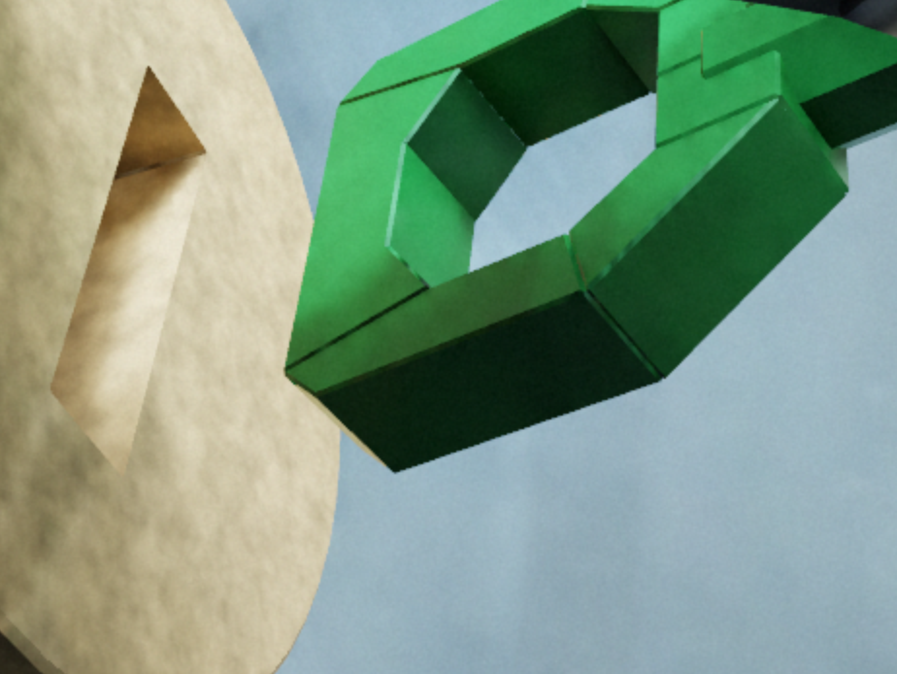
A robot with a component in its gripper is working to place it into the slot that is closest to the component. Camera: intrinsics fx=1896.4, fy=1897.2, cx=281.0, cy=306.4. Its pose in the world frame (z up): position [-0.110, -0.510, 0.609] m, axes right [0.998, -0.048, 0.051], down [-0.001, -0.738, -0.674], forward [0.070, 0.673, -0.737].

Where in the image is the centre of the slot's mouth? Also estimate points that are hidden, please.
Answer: (136, 258)
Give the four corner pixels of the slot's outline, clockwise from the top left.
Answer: (147, 63), (207, 151), (123, 478), (49, 390)
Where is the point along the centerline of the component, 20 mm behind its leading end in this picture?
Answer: (546, 185)
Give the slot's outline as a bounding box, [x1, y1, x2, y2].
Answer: [49, 63, 207, 478]
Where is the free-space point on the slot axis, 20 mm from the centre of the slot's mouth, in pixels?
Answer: (335, 206)
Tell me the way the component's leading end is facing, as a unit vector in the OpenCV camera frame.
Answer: [-0.78, 0.33, 0.54]
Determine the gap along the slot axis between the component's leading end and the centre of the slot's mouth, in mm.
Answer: 19.1
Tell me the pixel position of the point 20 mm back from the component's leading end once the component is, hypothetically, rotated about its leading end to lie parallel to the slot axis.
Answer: (567, 215)
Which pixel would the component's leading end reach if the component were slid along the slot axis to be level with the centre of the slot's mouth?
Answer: (159, 316)
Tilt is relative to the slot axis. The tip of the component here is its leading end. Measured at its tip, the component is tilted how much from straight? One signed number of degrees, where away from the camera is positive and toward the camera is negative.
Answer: +7°
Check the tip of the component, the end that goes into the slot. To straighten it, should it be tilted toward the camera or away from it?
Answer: Toward the camera
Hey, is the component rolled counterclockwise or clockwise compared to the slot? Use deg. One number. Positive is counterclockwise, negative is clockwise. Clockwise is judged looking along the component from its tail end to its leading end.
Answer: 0
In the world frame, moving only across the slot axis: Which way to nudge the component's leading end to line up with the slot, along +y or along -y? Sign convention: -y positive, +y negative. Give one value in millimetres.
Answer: -3.0
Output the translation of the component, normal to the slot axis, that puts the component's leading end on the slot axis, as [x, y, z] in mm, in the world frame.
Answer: [-2.0, 3.0, 4.4]
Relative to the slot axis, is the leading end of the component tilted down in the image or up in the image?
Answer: Down
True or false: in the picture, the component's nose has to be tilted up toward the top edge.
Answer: True
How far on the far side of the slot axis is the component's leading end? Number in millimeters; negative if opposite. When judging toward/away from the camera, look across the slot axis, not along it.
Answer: +1.4
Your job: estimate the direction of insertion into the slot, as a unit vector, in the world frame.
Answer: [-0.85, 0.17, -0.50]
